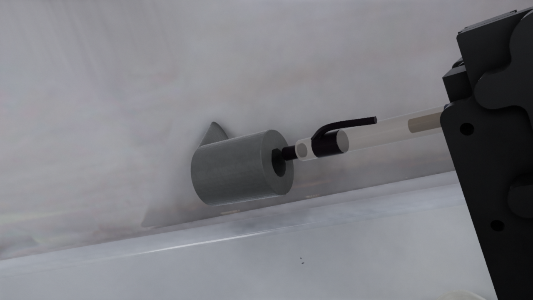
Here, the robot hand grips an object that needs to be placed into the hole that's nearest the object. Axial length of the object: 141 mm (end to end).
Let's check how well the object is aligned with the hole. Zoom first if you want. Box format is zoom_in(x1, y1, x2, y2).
zoom_in(260, 90, 380, 210)
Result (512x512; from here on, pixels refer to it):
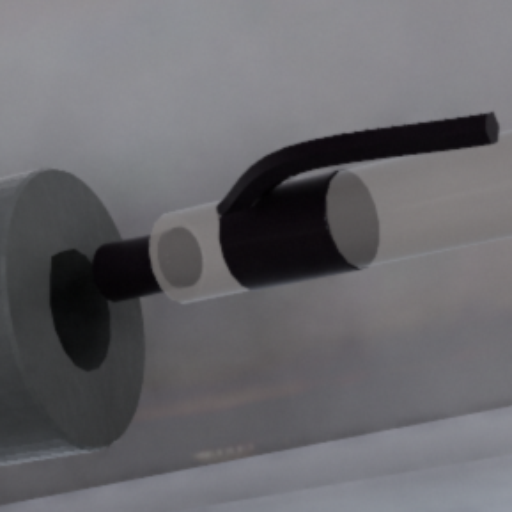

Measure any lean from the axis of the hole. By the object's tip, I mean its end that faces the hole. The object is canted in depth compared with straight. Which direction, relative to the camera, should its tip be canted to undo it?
Toward the camera

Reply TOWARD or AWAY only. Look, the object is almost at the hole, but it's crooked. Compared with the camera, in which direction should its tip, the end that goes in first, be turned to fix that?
TOWARD

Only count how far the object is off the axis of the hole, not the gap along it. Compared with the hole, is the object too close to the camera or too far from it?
Too far

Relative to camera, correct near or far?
Near
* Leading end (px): (109, 273)
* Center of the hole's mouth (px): (79, 307)
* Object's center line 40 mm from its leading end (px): (403, 208)
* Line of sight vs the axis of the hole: 63°
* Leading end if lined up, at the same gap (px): (103, 302)
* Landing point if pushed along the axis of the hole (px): (85, 278)
